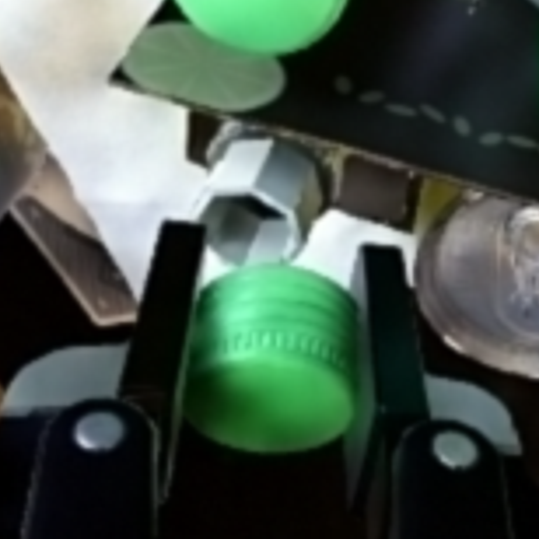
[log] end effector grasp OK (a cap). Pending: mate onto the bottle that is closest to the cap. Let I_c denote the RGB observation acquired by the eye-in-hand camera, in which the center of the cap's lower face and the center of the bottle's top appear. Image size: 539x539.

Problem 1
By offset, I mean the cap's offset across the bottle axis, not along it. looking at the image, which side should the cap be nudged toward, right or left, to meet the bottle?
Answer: left
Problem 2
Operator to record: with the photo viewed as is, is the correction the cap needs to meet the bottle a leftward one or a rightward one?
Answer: Leftward
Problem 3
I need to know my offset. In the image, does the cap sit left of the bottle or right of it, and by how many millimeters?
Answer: Right of it, 9.3 mm
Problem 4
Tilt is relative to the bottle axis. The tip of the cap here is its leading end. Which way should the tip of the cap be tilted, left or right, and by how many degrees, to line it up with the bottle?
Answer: Right, 13 degrees
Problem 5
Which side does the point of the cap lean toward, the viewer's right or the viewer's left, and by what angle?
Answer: The viewer's left, 13°
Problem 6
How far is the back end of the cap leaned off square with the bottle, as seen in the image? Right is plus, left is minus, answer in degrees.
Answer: 13°
